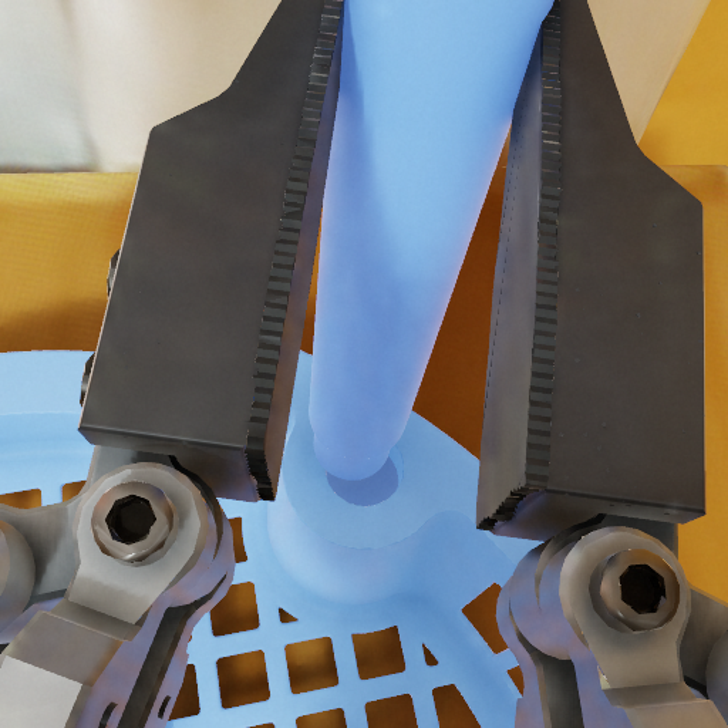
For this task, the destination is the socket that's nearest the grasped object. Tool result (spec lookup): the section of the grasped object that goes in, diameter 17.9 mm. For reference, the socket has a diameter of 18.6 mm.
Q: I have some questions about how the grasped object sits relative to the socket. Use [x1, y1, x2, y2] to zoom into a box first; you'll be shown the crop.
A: [250, 270, 490, 510]
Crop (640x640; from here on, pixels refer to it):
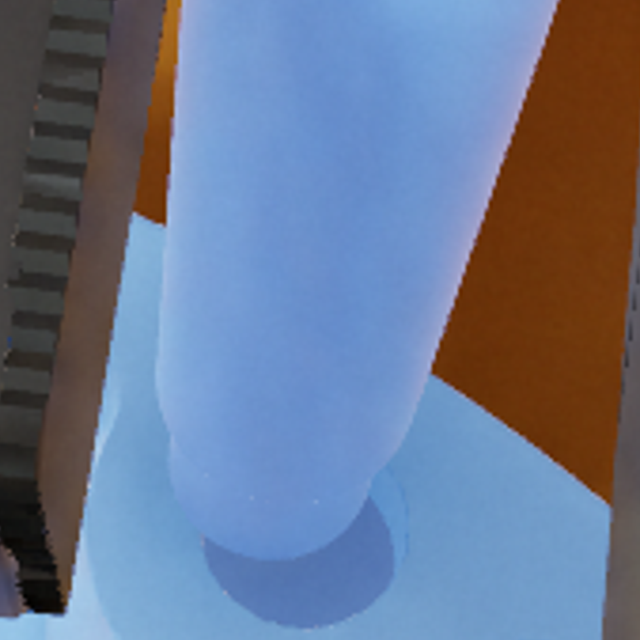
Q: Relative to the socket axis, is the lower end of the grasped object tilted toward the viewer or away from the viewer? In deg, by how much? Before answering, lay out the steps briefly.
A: Lower end at [269, 466]
50 mm back along its center line: [320, 215]
If it were straight, that would be at [303, 252]
The difference has a component of 39.2 px away from the viewer
At about 13.36 px/mm, that's 39.2 / 13.36 = 2.9 mm
Its top leans asin(2.9 / 50) = 3° that way, so its lower end points toward the viewer
Final answer: Toward, 3 degrees
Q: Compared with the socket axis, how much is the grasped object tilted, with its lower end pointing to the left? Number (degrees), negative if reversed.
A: 1
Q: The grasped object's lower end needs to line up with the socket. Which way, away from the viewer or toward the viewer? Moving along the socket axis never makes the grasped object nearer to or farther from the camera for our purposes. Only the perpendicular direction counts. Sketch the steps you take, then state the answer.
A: Lower end at [269, 466], socket at [304, 524]
Gap along the axis ≈ 3.6 mm
Pushed straight in, it lands at [267, 478]
Its miss has a component of 38.3 px away from the viewer
Scale that way ≈ 10.74 px/mm
Offset = 38.3 / 10.74 = 3.6 mm
Final answer: Toward
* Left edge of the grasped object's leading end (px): [170, 446]
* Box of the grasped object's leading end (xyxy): [168, 372, 369, 563]
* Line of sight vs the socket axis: 16 degrees
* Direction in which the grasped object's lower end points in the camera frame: [-0.08, 0.43, 0.90]
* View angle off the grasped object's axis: 21 degrees
